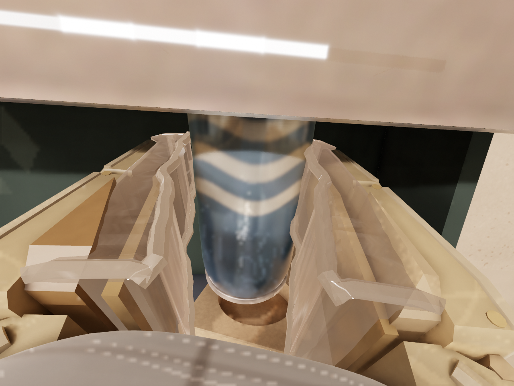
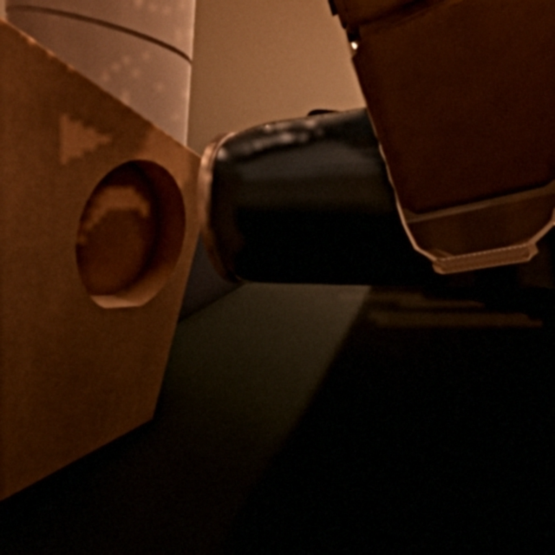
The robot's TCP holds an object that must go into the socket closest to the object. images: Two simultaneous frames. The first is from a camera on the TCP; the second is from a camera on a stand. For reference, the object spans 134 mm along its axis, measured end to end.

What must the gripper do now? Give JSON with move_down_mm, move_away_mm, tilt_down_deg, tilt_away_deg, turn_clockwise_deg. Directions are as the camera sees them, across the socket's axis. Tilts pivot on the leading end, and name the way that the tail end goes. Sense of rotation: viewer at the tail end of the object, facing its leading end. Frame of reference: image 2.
{"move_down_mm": 17.6, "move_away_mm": -3.4, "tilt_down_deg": 14, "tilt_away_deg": 3, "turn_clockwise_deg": 0}
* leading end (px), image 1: (247, 267)
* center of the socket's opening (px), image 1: (256, 294)
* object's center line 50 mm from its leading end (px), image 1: (249, 200)
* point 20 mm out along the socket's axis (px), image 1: (257, 271)
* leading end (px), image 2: (238, 211)
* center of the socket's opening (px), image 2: (140, 238)
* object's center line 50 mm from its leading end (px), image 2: (389, 202)
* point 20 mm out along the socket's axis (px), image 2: (186, 250)
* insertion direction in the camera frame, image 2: [-0.92, -0.26, 0.30]
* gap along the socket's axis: 34.1 mm
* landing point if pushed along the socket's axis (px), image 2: (156, 192)
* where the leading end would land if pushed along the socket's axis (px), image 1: (245, 311)
